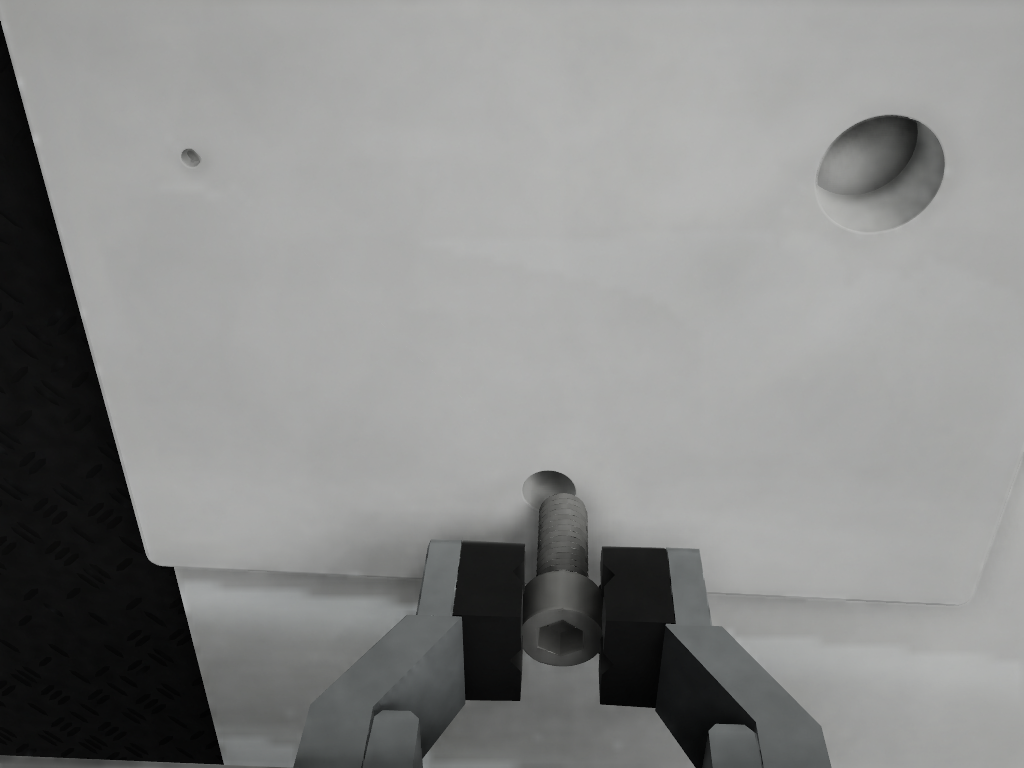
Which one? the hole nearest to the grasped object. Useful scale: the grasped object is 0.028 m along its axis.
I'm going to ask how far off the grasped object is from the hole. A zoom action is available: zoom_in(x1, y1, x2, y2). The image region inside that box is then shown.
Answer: zoom_in(470, 450, 680, 660)
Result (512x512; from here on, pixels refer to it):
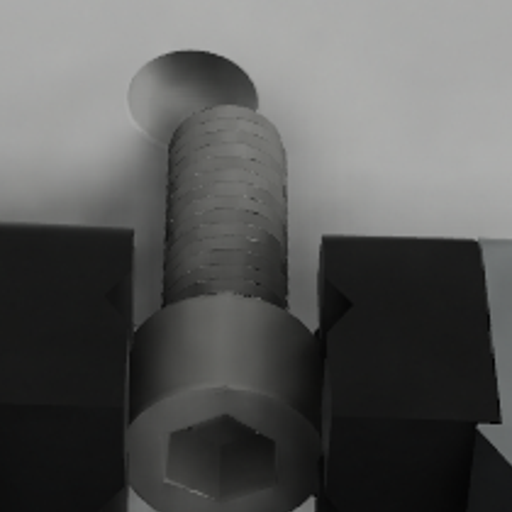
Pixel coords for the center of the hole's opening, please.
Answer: x=192, y=102
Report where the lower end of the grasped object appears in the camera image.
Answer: x=227, y=150
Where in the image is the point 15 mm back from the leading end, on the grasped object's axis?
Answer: x=225, y=304
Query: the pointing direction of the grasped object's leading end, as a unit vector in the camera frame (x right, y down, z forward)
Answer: [0.05, -0.57, 0.82]
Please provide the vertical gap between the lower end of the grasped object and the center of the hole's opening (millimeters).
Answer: 1.4
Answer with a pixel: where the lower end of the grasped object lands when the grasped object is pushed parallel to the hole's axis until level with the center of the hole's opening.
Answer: x=228, y=137
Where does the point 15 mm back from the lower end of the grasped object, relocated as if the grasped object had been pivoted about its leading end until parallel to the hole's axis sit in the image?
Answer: x=221, y=300
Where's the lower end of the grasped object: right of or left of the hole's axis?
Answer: Right
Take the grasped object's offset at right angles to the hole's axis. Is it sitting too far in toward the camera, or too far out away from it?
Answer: Too far out away from it
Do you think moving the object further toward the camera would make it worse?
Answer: No
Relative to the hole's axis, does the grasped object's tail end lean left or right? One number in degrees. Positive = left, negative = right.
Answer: -1.0
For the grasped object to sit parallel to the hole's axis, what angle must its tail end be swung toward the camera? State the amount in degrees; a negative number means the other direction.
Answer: 1.2
